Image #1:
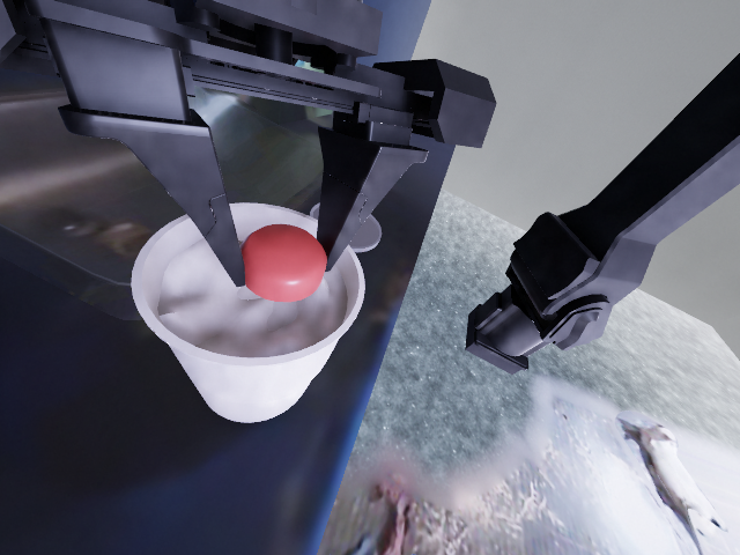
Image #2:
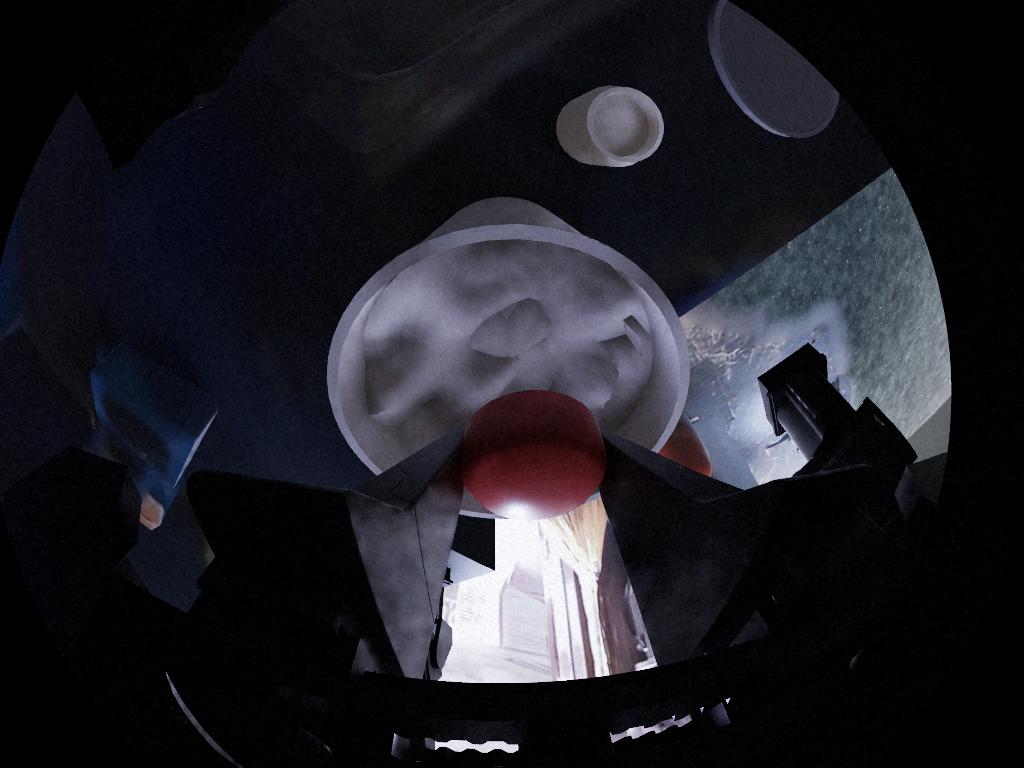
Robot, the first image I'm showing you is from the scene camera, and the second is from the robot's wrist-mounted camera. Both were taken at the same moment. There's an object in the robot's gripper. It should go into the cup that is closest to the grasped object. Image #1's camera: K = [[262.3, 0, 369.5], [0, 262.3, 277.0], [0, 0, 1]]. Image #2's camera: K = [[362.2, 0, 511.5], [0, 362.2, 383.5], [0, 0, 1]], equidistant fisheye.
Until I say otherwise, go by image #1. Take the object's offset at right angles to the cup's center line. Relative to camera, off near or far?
Near
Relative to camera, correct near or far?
Far
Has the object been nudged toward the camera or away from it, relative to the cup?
Toward it
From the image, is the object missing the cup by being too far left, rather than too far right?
No
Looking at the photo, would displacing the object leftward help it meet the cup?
Yes
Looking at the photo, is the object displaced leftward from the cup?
No
